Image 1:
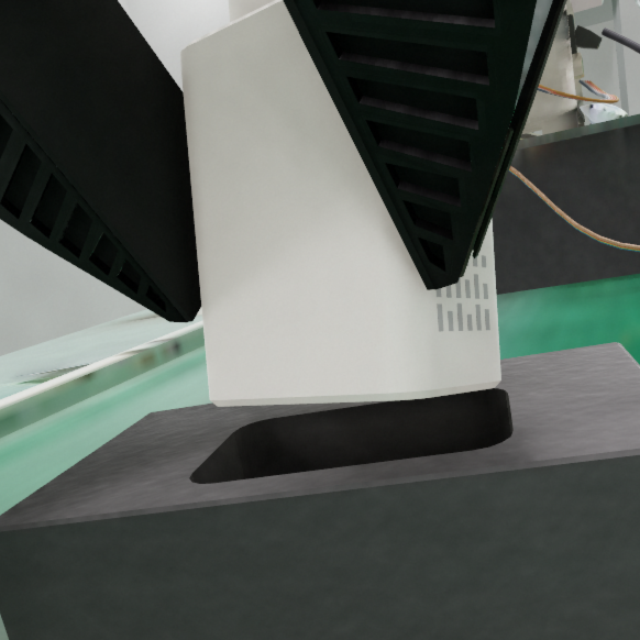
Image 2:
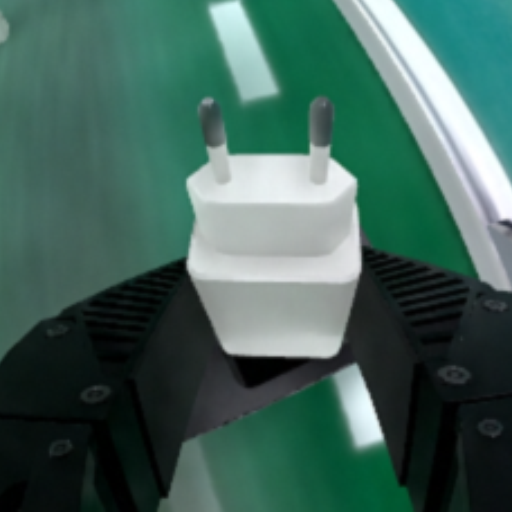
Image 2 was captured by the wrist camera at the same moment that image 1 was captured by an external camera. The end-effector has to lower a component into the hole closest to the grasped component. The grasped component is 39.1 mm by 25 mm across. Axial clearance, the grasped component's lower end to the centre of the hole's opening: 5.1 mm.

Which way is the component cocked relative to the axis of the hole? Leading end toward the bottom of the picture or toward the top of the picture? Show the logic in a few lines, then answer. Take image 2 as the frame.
Leading end at (281, 322)
50 mm back along its center line: (275, 236)
If it were straight, that would be at (278, 280)
The difference has a component of 45.2 px toward the top of the picture
At about 4.18 px/mm, that's 45.2 / 4.18 = 10.8 mm
Its top leans asin(10.8 / 50) = 12° that way, so its leading end points toward the bottom of the picture
=> Down
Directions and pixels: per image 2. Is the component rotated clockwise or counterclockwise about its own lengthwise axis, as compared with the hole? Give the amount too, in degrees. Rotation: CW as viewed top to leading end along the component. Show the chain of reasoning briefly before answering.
Across its leading end, its midline runs from (224, 320) to (339, 323)
Matched to the hole, that would run from (228, 345) to (333, 299)
So it's rolled about 28° clockwise
=> Clockwise, 28°
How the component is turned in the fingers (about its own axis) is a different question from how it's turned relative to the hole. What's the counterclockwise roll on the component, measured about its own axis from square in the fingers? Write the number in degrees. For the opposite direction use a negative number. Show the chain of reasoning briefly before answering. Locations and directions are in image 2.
Across its leading end, its midline runs from (224, 320) to (339, 323)
Square in the fingers, that would run from (224, 325) to (339, 318)
So it's rolled about 5° clockwise
=> -5
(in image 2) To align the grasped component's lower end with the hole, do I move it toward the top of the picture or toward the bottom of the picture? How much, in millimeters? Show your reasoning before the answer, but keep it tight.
Leading end at (281, 322), hole at (281, 325)
Gap along the axis ≈ 5.1 mm
Pushed straight in, it lands at (282, 324)
Its miss has a component of 0.6 px toward the top of the picture
Scale that way ≈ 2.85 px/mm
Offset = 0.6 / 2.85 = 0.2 mm
=> Down, 0.2 mm
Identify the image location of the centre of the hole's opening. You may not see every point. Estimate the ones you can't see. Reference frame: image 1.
(356, 431)
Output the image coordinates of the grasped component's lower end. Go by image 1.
(351, 398)
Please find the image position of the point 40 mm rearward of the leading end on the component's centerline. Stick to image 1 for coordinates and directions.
(331, 117)
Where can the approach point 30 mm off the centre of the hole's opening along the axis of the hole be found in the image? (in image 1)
(316, 225)
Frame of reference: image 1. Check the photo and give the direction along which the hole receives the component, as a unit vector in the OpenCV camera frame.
[0.19, 0.95, 0.25]
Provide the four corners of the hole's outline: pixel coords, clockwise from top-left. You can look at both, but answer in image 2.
(205, 313), (319, 260), (359, 336), (241, 393)
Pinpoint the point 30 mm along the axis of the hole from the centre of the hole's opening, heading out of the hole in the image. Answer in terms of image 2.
(279, 306)
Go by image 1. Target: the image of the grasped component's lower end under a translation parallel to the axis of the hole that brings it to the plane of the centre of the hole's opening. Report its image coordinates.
(358, 431)
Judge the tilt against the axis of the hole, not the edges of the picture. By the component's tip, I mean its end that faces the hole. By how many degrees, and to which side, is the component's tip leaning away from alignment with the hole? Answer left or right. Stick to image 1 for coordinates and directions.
7 degrees, left
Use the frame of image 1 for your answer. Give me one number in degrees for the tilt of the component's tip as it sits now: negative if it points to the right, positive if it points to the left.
+7°
